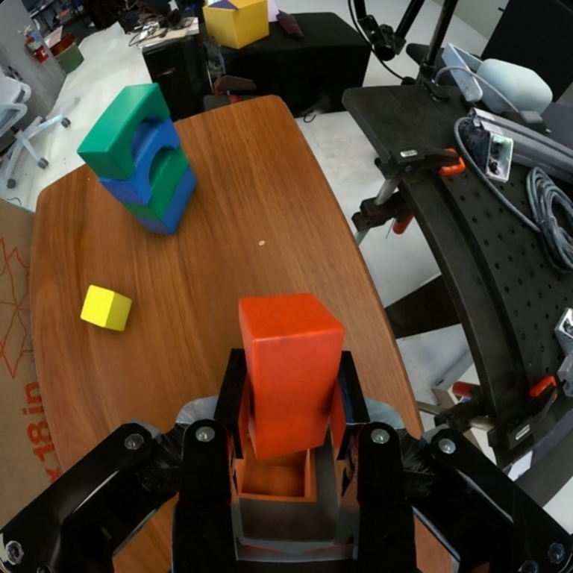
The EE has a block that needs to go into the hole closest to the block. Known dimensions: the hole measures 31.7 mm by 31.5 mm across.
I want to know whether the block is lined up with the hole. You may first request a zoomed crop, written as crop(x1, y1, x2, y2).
crop(120, 293, 400, 573)
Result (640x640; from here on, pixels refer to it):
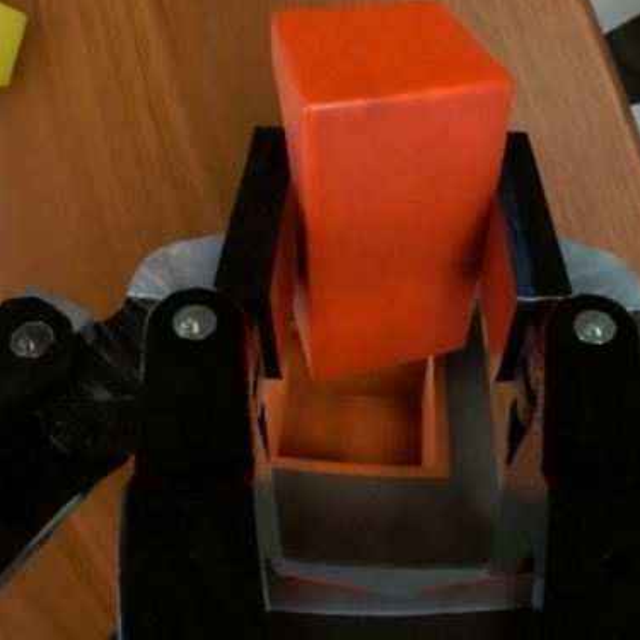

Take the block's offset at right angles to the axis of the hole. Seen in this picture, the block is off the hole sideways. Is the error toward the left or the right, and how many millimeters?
Toward the right, 2.7 mm

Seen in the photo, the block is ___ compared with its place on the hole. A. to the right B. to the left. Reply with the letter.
A

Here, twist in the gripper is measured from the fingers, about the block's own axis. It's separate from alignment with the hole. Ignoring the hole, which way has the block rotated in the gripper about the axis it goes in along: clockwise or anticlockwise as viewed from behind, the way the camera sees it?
anticlockwise

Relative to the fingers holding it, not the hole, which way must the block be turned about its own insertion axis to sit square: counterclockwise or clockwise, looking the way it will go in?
Clockwise

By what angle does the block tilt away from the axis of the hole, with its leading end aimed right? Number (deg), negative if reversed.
0

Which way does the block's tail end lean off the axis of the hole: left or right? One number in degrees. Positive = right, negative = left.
0

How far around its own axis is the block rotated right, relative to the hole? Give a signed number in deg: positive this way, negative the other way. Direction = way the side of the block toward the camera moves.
+19

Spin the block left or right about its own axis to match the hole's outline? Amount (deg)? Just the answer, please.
left, 19°

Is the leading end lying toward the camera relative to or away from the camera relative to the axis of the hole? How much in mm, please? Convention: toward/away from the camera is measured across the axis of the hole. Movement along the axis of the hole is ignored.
away, 13.8 mm

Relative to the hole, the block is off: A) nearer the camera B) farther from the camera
B

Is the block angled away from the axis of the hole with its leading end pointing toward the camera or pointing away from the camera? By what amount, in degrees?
away, 1°

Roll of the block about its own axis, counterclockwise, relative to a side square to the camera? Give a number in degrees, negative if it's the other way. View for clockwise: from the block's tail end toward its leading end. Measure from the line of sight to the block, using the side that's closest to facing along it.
+18

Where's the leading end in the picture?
[369, 310]

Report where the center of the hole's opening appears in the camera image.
[351, 394]

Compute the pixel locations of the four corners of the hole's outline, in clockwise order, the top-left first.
[282, 327], [432, 337], [435, 467], [257, 454]

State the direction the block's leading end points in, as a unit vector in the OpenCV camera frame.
[-0.04, 0.93, 0.36]

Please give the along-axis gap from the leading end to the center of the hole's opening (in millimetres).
10.4 mm

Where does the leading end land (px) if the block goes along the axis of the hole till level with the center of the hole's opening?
[367, 342]

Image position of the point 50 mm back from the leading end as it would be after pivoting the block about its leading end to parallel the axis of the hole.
[380, 96]
